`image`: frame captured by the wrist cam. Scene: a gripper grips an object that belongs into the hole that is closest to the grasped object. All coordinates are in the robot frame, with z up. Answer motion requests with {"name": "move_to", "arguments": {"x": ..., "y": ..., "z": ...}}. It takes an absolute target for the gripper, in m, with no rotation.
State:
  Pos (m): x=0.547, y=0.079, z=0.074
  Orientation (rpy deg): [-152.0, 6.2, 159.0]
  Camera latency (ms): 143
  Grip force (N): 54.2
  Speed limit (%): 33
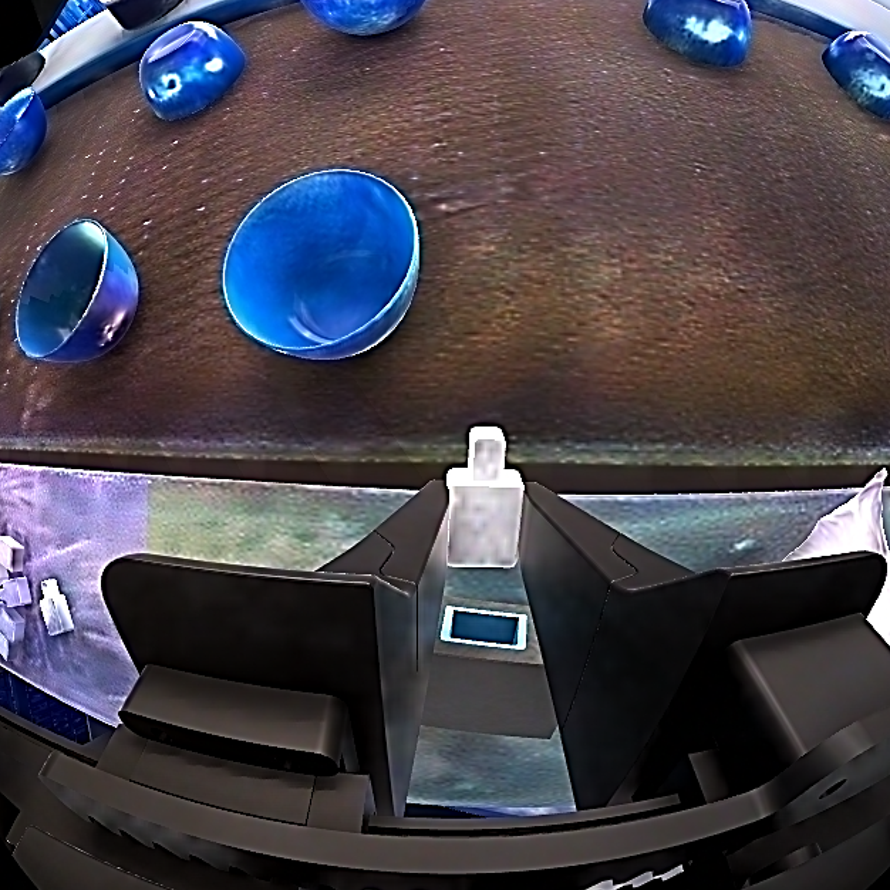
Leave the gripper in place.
{"name": "move_to", "arguments": {"x": 0.547, "y": 0.079, "z": 0.074}}
